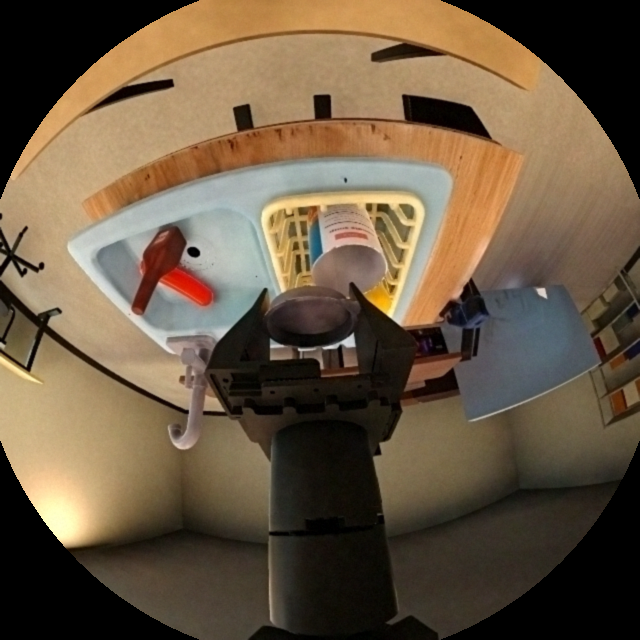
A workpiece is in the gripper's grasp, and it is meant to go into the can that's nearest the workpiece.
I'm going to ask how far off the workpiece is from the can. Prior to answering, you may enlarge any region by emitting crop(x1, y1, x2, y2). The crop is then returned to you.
crop(220, 180, 440, 400)
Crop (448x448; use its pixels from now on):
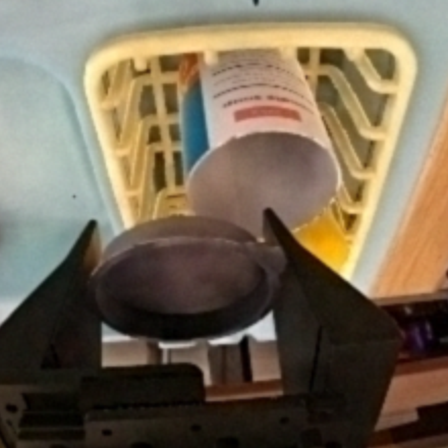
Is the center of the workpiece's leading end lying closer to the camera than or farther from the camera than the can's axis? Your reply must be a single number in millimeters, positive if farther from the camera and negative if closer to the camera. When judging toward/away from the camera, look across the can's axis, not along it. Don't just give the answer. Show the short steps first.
Leading end at [182, 271], can at [263, 190]
Gap along the axis ≈ 33.3 mm
Pushed straight in, it lands at [179, 201]
Its miss has a component of 1.2 px farther from the camera
Scale that way ≈ 1.75 px/mm
Offset = 1.2 / 1.75 = 0.7 mm
So: 0.7
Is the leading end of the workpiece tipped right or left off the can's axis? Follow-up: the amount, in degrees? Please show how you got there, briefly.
Leading end at [182, 271]
10 mm back along its center line: [184, 295]
If it were straight, that would be at [184, 295]
The difference has a component of 0.0 px left
At about 2.93 px/mm, that's 0.0 / 2.93 = 0.0 mm
Its rear end leans asin(0.0 / 10) = 0° that way
So: 0°
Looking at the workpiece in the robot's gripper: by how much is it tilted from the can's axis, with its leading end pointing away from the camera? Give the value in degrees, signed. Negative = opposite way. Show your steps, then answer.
If it were straight, the workpiece would be seen about 55° from end-on
It's seen about 55° from end-on
Its rear end leans 55 - 55 = 0°
So: 0
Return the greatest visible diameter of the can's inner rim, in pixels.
152
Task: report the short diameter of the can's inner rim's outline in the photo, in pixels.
105
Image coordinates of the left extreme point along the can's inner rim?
[187, 199]
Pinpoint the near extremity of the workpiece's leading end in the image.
[168, 216]
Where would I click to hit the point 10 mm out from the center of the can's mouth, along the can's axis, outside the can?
[267, 209]
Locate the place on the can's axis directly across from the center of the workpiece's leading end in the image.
[277, 259]
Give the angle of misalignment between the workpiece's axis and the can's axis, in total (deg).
0
